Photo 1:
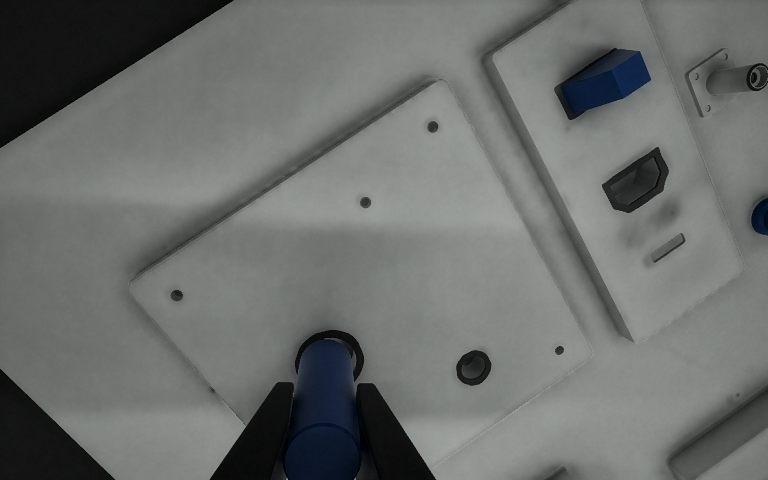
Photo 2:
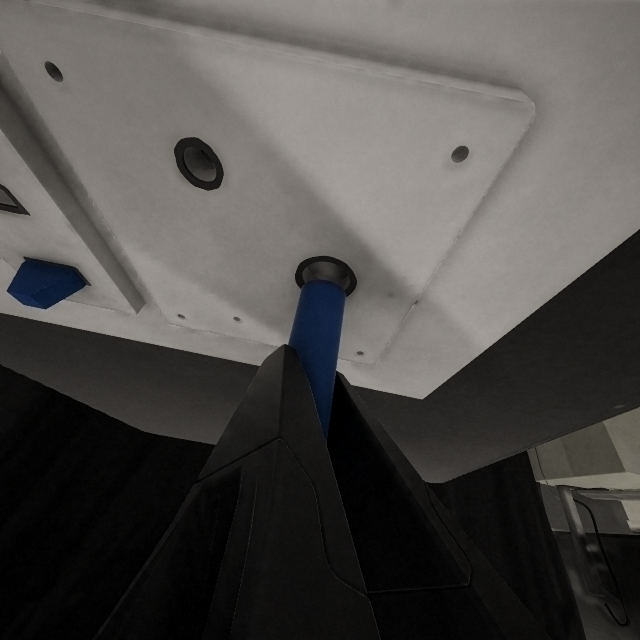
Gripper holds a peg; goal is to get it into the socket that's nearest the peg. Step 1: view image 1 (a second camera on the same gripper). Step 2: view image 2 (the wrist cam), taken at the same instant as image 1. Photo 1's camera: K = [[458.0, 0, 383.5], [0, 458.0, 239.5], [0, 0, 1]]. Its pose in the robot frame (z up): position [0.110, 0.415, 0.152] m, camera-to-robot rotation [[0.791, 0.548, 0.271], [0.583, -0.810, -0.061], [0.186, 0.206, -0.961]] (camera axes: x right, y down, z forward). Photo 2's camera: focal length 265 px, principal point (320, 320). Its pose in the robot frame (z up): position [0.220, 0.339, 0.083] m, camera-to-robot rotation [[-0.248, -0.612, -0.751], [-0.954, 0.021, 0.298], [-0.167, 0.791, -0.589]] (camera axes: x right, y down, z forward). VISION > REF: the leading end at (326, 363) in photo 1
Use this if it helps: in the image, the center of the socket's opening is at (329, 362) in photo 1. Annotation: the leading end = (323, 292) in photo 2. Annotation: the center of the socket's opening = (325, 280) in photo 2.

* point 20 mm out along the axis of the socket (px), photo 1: (335, 396)
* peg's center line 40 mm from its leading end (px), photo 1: (323, 435)
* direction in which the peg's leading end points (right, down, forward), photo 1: [-0.11, -0.13, 0.98]
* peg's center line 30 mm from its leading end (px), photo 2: (308, 373)
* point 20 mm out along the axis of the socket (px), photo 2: (315, 325)
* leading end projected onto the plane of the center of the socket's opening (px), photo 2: (325, 284)
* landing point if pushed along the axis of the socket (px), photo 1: (325, 357)
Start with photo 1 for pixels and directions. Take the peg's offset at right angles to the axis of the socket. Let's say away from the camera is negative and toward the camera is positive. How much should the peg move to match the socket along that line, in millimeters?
-2 mm
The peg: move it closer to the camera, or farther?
Farther
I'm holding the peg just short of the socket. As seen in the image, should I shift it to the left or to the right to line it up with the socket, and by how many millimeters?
To the right, 1 mm
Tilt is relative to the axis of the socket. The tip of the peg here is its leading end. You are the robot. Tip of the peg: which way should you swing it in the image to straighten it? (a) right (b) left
b
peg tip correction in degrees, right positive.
-3.7
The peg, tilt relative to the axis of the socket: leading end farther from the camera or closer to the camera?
farther
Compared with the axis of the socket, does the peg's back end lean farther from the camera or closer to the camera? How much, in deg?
closer, 4.7°
